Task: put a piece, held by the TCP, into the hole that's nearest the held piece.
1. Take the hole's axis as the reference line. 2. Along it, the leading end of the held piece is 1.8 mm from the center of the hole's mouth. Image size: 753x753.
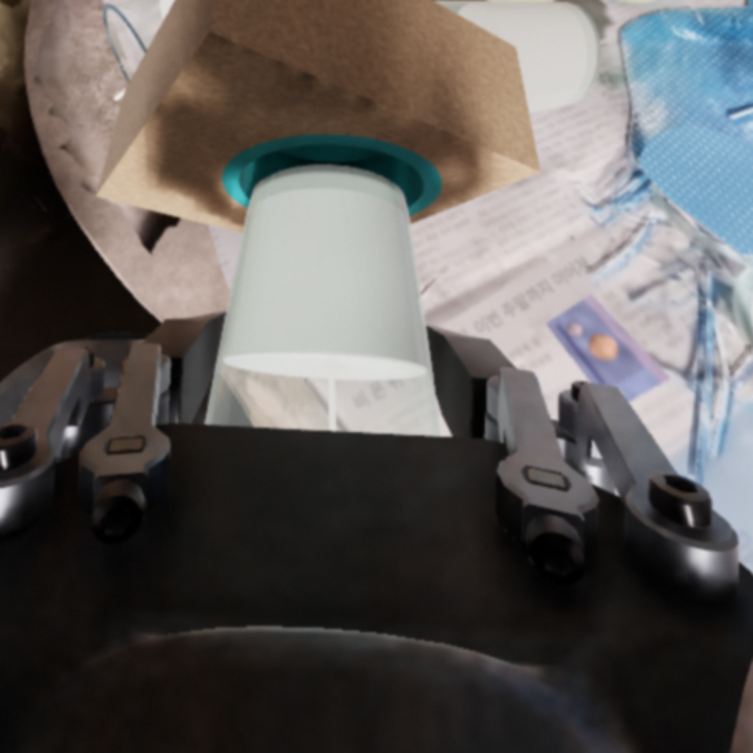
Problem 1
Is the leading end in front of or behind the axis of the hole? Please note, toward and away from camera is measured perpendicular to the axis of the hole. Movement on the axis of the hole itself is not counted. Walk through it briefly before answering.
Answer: Leading end at (327, 197), hole at (330, 189)
Gap along the axis ≈ 1.8 mm
Pushed straight in, it lands at (327, 192)
Its miss has a component of 3.2 px away from the viewer
Scale that way ≈ 1.18 px/mm
Offset = 3.2 / 1.18 = 2.7 mm
Answer: Behind
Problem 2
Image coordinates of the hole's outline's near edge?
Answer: (331, 144)
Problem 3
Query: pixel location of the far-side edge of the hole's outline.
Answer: (329, 222)
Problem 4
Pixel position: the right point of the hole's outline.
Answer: (422, 192)
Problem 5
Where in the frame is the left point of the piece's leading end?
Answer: (253, 194)
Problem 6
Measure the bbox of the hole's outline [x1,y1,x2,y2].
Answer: [239, 144, 423, 222]
